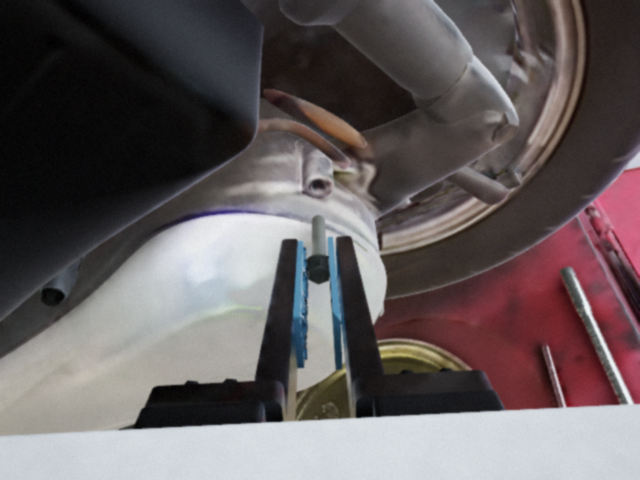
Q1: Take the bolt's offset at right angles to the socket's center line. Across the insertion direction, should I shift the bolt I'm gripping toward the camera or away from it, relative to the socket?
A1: I should shift it toward the camera.

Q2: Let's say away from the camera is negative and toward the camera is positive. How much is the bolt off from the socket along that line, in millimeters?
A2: -3.1 mm

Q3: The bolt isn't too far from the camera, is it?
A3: Yes, it is.

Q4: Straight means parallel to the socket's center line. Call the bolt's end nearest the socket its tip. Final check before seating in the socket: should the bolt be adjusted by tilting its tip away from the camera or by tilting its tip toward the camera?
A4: It should be adjusted by tilting its tip 14° toward the camera.

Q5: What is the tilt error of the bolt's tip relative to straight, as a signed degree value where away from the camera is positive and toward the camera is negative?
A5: +14°
